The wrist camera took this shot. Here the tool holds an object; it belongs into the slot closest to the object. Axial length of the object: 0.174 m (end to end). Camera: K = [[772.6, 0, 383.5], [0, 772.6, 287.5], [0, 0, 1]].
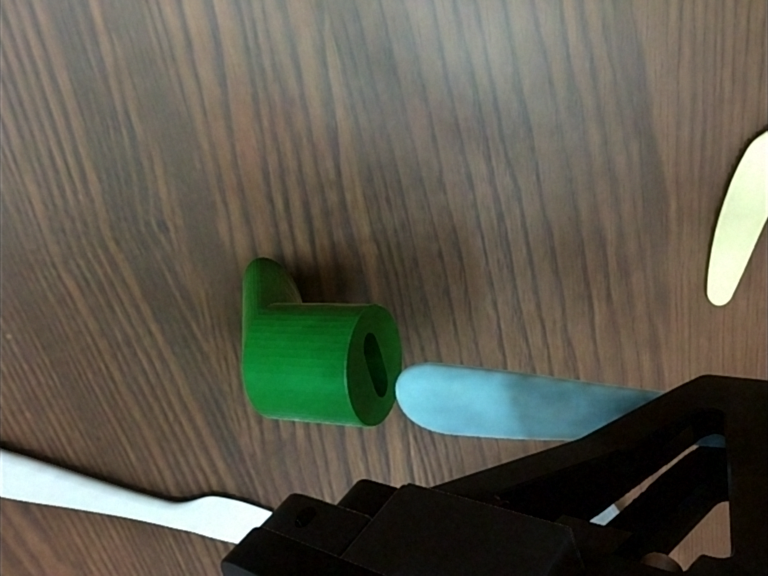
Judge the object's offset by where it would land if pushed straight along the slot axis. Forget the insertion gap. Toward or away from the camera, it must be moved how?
Away from the camera
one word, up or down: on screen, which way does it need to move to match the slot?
up
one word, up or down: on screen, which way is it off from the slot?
down
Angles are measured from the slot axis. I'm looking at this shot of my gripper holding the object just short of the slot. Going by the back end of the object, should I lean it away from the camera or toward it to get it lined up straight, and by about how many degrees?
Away from the camera, 8°
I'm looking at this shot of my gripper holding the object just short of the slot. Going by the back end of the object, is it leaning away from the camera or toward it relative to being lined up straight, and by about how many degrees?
Toward the camera, 8°
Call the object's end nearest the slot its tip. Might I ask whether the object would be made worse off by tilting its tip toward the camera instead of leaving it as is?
No
